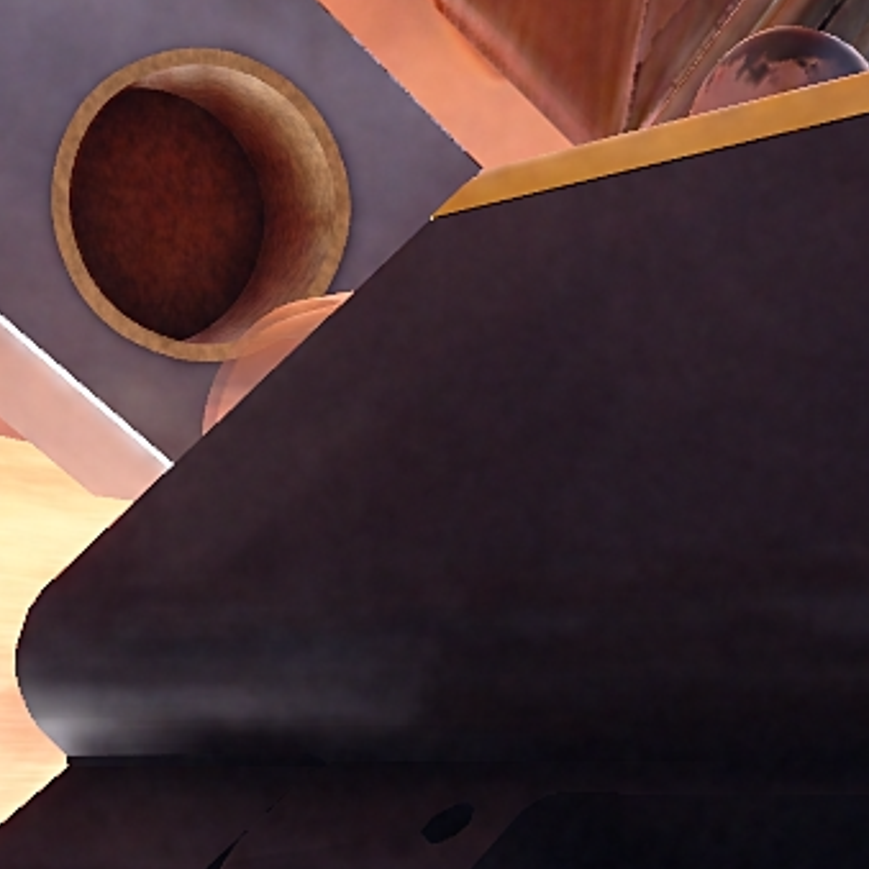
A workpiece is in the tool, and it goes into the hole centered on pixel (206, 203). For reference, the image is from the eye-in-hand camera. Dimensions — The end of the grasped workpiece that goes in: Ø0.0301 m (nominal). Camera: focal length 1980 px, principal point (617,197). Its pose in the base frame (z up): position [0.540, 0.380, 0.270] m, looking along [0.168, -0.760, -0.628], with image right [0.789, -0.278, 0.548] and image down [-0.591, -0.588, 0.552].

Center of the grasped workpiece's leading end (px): (321,434)
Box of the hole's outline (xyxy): [69, 64, 335, 344]
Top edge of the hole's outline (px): (196,63)
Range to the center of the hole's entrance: 22.8 cm
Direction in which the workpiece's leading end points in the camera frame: [-0.68, 0.06, 0.73]
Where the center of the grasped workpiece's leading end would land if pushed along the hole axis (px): (221,430)
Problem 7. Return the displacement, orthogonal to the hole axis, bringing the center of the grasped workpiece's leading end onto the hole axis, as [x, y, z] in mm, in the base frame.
[13.8, 14.6, -16.0]
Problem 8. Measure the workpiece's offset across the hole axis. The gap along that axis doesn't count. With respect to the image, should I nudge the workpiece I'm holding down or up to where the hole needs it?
up
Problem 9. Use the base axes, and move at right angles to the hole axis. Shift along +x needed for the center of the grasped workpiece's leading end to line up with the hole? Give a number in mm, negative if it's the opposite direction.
13.8
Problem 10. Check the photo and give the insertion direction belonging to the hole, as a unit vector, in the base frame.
[-0.35, -0.52, -0.78]
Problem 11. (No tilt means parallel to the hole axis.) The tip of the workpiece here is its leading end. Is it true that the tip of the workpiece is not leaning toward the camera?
No
